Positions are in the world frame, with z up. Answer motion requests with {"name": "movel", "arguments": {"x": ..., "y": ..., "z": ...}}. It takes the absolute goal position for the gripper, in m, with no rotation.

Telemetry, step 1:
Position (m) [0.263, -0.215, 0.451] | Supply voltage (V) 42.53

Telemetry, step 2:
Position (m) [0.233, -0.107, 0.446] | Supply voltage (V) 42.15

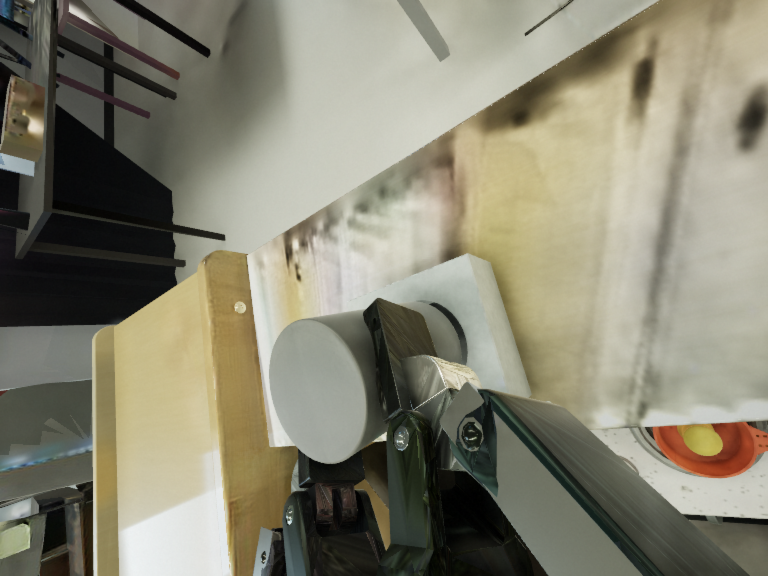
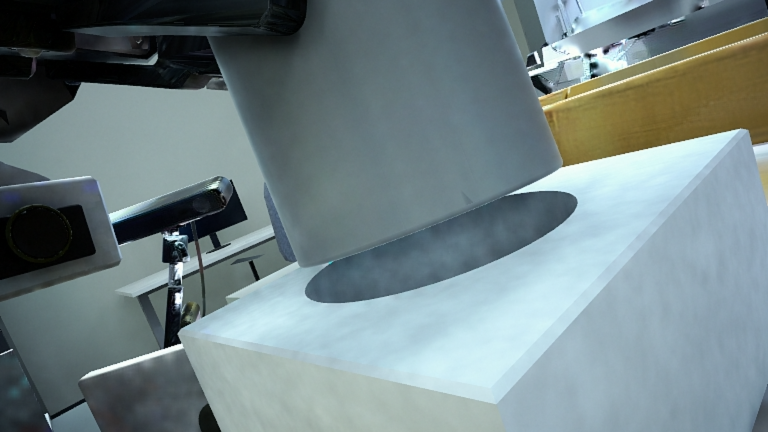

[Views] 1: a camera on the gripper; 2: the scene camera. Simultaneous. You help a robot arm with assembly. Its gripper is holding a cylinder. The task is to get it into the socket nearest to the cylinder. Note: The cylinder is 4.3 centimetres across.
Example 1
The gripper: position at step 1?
[0.263, -0.215, 0.451]
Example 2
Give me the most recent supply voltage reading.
42.15 V
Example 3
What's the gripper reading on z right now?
0.446
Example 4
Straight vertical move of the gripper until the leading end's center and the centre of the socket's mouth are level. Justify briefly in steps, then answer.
Now at [0.233, -0.107, 0.446]
Move by [0.000, 0.000, -0.004]
x: 0.233 + 0.000 = 0.233
y: -0.107 + 0.000 = -0.107
z: 0.446 - 0.004 = 0.442
Final answer: {"name": "movel", "arguments": {"x": 0.233, "y": -0.107, "z": 0.442}}
